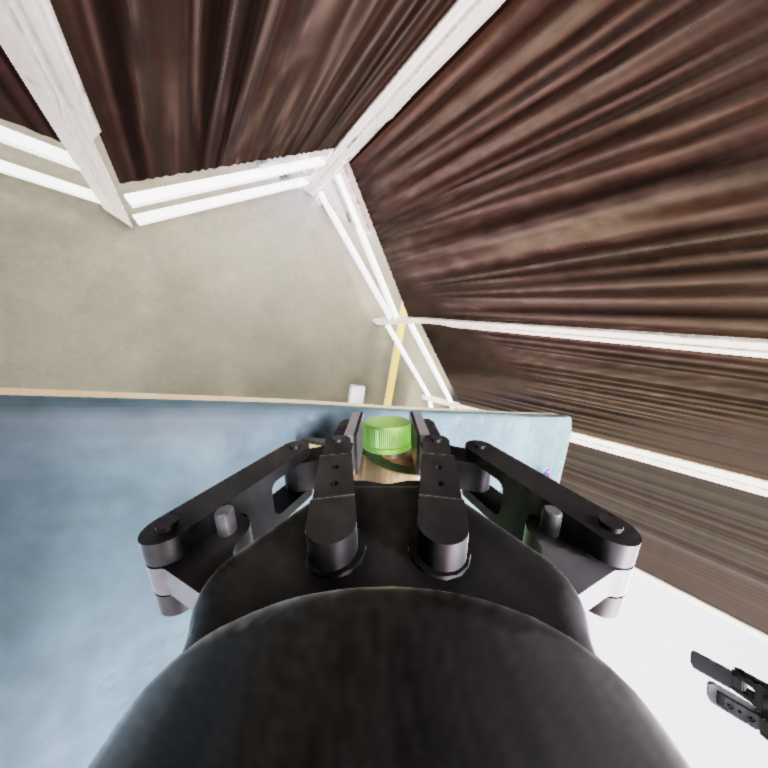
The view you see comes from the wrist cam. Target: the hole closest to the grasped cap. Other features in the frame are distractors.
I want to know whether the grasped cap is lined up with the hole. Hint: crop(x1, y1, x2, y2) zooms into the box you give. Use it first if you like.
crop(310, 380, 480, 550)
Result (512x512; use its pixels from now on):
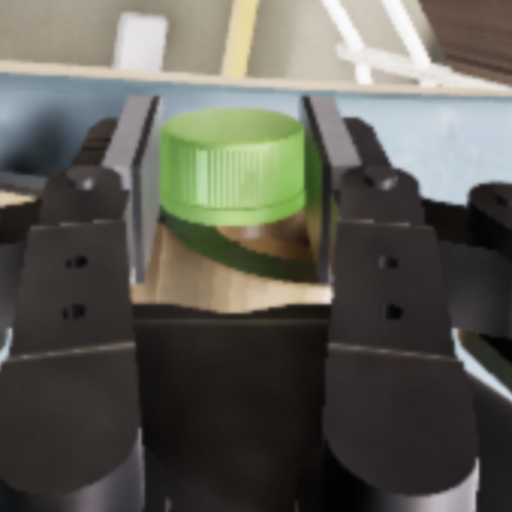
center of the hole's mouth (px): (286, 226)
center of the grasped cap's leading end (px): (232, 197)
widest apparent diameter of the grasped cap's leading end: 145 px
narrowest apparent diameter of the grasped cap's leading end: 53 px
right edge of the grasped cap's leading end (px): (306, 199)
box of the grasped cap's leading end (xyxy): [160, 173, 305, 226]
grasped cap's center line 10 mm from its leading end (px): (232, 150)
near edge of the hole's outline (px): (285, 258)
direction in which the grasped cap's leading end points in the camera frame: [0.01, 0.99, 0.11]
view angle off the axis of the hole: 68.4 degrees
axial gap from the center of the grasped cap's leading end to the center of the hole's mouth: 5 mm
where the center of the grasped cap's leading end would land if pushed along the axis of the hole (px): (230, 220)
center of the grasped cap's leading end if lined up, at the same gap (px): (289, 203)
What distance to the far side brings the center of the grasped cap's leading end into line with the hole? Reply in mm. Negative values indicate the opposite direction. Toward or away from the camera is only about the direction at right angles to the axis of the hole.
+2
